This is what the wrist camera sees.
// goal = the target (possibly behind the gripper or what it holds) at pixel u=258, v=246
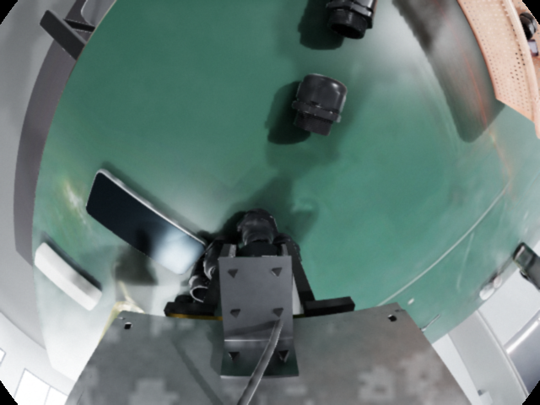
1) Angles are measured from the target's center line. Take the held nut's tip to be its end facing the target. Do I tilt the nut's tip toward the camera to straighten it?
No.
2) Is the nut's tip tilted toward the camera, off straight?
Yes.
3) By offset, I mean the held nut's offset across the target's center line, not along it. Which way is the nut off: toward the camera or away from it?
Toward the camera, 5.4 mm.
